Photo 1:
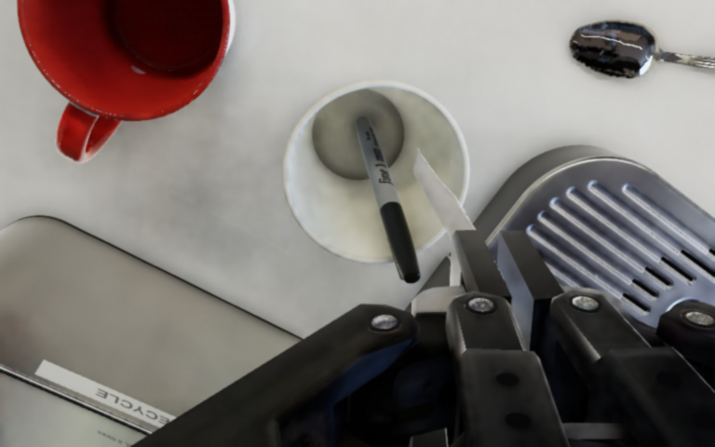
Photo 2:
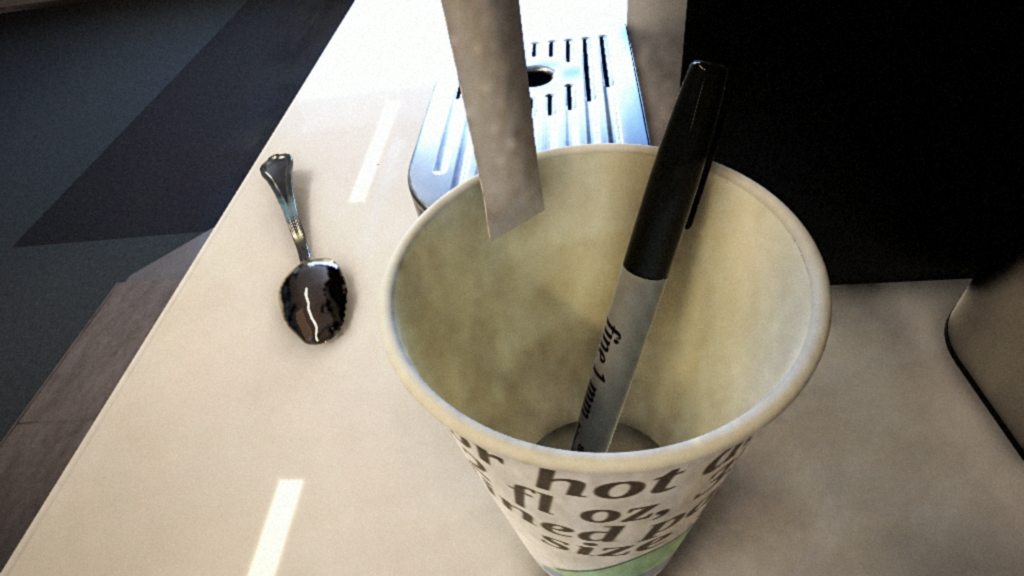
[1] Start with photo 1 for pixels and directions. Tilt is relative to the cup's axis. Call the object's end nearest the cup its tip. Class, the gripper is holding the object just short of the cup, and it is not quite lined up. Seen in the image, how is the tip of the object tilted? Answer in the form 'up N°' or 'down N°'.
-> down 2°
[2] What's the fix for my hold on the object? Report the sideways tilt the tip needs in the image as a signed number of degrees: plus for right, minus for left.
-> -4°
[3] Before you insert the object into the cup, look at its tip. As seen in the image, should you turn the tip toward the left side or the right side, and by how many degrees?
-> The left side, 4 degrees
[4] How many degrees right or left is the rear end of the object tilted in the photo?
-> 4° left.
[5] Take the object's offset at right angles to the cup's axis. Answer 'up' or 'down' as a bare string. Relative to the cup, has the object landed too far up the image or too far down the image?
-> up
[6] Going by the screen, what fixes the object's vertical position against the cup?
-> Bring it lower
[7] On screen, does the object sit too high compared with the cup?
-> Yes
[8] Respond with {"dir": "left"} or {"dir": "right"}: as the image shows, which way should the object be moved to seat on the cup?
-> {"dir": "left"}
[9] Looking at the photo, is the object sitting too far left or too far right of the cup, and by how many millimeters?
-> Too far right, 19.1 mm
